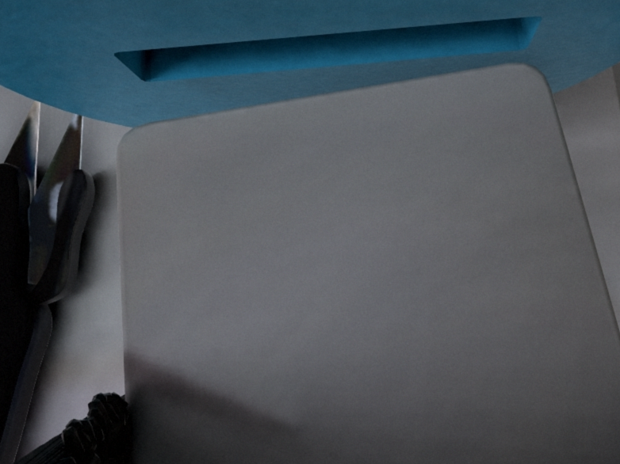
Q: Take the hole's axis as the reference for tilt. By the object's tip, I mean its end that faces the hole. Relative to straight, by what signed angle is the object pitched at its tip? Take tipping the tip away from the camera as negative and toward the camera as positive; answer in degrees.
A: -8°
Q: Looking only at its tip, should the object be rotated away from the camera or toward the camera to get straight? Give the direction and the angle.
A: Toward the camera, 8°
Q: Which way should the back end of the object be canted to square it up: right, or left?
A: It should be canted left.
